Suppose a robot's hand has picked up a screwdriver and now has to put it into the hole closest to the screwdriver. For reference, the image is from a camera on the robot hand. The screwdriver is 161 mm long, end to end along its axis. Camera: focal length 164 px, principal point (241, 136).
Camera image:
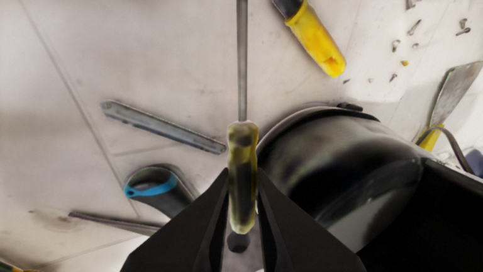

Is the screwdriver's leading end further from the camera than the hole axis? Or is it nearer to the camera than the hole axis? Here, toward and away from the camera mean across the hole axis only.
nearer
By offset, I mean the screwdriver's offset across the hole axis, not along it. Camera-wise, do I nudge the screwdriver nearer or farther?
farther
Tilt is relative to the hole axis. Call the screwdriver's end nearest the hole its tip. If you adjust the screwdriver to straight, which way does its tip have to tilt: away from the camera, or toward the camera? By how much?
Away from the camera, 8.0 degrees
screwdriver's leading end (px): (242, 227)
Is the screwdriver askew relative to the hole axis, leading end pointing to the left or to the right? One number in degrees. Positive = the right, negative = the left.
-1.2
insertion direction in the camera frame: [0.02, 0.86, 0.51]
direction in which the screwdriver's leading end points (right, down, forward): [0.00, 0.92, 0.38]
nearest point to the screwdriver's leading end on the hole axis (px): (237, 215)
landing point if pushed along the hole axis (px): (242, 251)
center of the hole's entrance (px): (238, 240)
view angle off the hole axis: 27.1°
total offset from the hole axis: 11.2 mm
